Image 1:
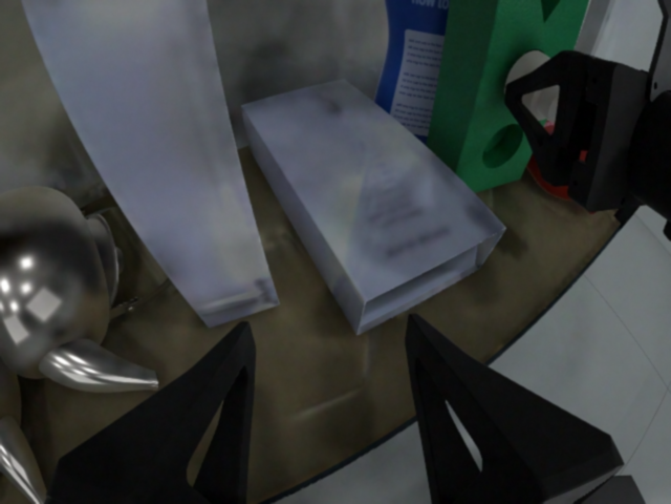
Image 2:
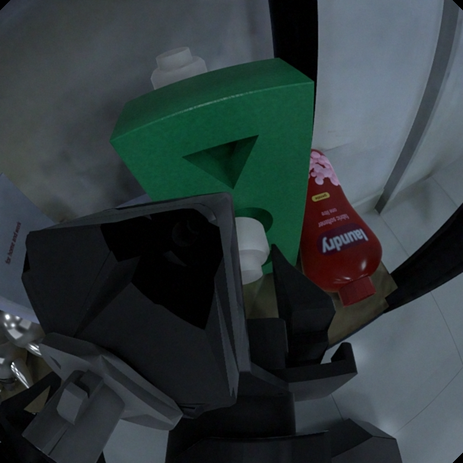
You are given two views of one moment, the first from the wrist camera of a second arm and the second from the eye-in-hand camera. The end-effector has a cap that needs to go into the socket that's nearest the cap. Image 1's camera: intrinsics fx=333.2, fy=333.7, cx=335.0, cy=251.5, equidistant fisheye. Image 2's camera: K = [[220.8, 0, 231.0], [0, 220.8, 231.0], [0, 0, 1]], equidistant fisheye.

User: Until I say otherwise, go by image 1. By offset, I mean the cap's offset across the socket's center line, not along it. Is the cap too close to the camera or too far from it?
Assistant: Too close
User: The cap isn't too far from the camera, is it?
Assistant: No, it isn't.
